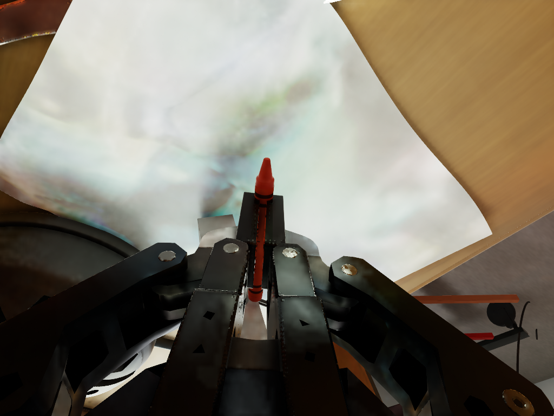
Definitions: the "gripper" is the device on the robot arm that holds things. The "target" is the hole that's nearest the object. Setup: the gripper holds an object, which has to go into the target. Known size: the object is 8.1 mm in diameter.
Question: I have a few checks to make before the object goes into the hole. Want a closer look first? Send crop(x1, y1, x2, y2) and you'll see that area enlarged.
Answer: crop(200, 230, 300, 330)
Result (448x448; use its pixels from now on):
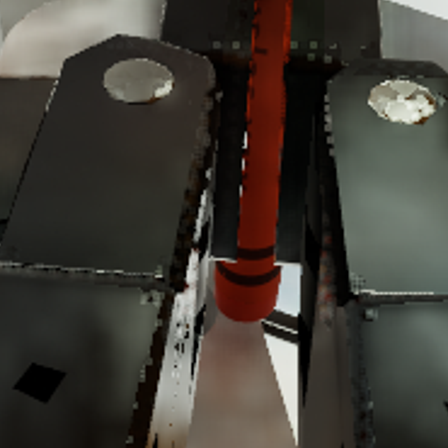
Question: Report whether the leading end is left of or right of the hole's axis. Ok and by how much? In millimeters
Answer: right, 8.1 mm
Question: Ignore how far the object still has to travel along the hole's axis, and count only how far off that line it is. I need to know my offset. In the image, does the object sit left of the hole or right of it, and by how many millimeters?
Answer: Right of it, 8.1 mm
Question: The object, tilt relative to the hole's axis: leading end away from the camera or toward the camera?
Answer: toward
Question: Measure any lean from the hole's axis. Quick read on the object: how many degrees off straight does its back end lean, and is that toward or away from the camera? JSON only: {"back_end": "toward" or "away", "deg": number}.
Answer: {"back_end": "away", "deg": 6}
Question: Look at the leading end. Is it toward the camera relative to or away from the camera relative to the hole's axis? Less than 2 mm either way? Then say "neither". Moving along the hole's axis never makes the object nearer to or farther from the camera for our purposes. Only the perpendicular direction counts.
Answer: neither
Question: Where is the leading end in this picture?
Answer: x=245, y=299
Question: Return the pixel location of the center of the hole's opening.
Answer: x=178, y=309
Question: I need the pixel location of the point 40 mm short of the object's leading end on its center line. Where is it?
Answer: x=267, y=43
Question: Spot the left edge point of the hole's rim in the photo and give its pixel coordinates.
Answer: x=139, y=307
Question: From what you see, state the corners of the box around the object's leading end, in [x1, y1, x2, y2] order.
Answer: [213, 274, 277, 325]
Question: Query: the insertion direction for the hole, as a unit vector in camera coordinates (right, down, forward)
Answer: [-0.10, 0.77, 0.63]
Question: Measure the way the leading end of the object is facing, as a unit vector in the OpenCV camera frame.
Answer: [-0.10, 0.83, 0.55]
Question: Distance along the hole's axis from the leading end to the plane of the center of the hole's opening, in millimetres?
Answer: 2.9 mm
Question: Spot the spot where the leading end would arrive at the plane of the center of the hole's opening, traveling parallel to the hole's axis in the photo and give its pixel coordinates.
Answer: x=244, y=313
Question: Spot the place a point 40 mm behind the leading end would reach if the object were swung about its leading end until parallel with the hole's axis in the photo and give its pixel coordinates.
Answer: x=265, y=69
